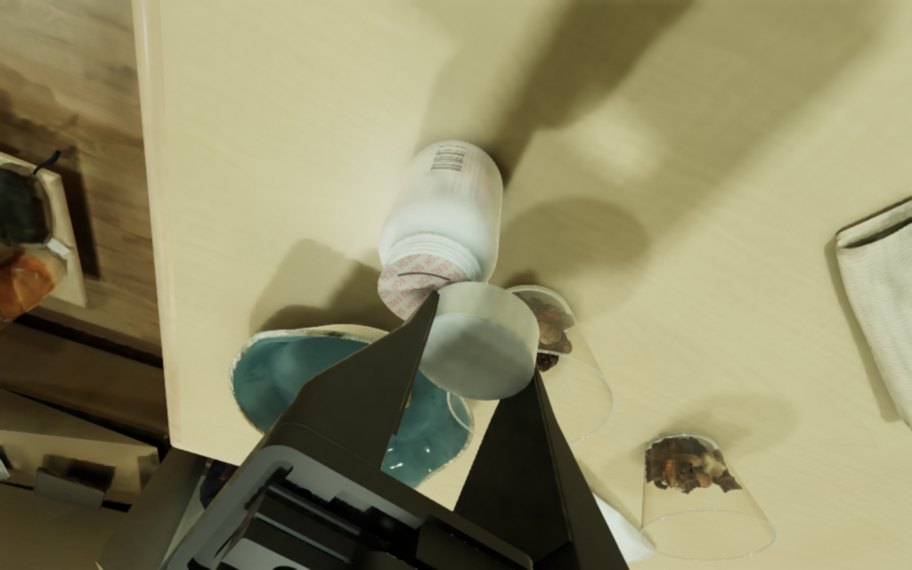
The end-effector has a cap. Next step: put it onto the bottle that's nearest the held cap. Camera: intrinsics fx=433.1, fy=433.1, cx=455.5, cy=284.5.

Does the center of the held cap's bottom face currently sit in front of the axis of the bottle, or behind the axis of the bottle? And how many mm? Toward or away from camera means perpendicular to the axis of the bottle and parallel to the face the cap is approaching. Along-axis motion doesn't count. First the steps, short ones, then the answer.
Leading end at (479, 327), bottle at (426, 295)
Gap along the axis ≈ 5.3 mm
Pushed straight on, it lands at (480, 317)
Its miss has a component of 12.4 px away from the viewer
Scale that way ≈ 1.89 px/mm
Offset = 12.4 / 1.89 = 6.6 mm
Answer: Behind, 6.6 mm

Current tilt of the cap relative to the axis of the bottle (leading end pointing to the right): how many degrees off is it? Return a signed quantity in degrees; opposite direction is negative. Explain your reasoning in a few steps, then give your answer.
Leading end at (479, 327)
10 mm back along its center line: (474, 346)
If it were straight, that would be at (477, 347)
The difference has a component of 3.4 px to the left
At about 2.78 px/mm, that's 3.4 / 2.78 = 1.2 mm
Its back end leans asin(1.2 / 10) = 7° that way, so its leading end points to the right
Answer: 7

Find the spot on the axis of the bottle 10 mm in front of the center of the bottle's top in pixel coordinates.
(422, 314)
